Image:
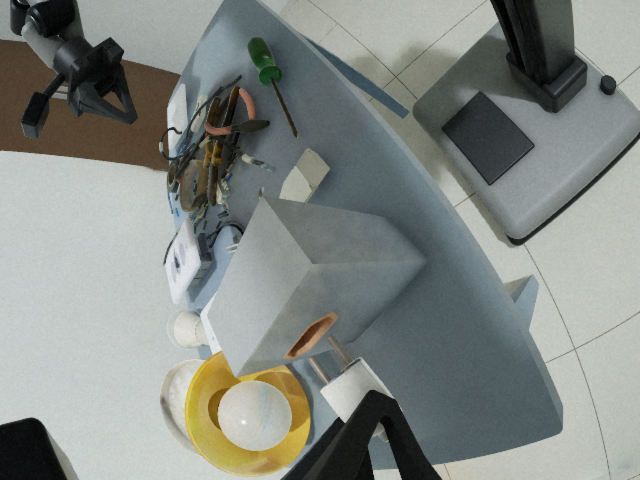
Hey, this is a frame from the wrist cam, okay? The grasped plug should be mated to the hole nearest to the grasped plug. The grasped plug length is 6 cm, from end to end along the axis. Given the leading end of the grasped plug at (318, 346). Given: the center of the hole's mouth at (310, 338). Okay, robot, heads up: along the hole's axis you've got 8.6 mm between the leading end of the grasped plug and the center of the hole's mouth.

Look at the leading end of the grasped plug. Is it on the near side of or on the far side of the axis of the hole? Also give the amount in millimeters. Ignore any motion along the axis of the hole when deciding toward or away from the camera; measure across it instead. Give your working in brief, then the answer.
Leading end at (318, 346), hole at (310, 338)
Gap along the axis ≈ 8.6 mm
Pushed straight in, it lands at (310, 334)
Its miss has a component of 3.5 px to the near side
Scale that way ≈ 0.58 px/mm
Offset = 3.5 / 0.58 = 6.0 mm
Final answer: 6.0 mm to the near side
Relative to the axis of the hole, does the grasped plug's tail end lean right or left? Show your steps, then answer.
Leading end at (318, 346)
50 mm back along its center line: (378, 422)
If it were straight, that would be at (374, 425)
The difference has a component of 5.0 px right
At about 2.08 px/mm, that's 5.0 / 2.08 = 2.4 mm
Its tail end leans asin(2.4 / 50) = 3° that way, so its leading end points left
Final answer: right
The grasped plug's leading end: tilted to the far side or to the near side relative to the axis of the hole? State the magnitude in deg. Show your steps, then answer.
If it were straight, the grasped plug would be seen about 74° from end-on
It's seen about 75° from end-on
Its tail end leans 75 - 74 = 1° to the far side, so its leading end points to the near side
Final answer: 1° to the near side
